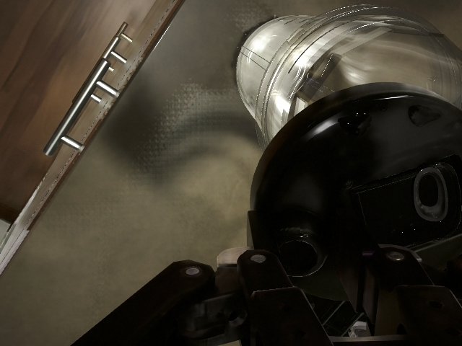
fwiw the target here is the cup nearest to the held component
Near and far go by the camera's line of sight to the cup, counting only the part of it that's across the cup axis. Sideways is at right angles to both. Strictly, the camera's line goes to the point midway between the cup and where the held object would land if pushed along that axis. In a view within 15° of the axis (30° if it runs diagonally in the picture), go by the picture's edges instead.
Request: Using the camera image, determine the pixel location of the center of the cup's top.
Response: [393, 134]
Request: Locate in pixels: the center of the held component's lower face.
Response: [364, 195]
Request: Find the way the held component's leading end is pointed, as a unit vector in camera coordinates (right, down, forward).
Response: [-0.07, -0.46, 0.88]
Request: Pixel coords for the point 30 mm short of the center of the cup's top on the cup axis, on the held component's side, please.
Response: [434, 158]
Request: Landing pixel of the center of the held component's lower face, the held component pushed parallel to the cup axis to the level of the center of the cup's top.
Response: [350, 181]
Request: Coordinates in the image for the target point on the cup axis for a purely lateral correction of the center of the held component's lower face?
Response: [411, 144]
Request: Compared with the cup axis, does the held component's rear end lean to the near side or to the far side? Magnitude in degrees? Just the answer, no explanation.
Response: near side, 2 degrees
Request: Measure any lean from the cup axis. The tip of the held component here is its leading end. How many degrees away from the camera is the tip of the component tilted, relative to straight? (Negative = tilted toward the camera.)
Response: 2°
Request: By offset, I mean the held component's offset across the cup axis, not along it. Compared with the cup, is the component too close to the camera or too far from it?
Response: Too close
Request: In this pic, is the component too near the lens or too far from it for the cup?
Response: Too near
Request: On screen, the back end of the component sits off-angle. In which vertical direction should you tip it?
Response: Up
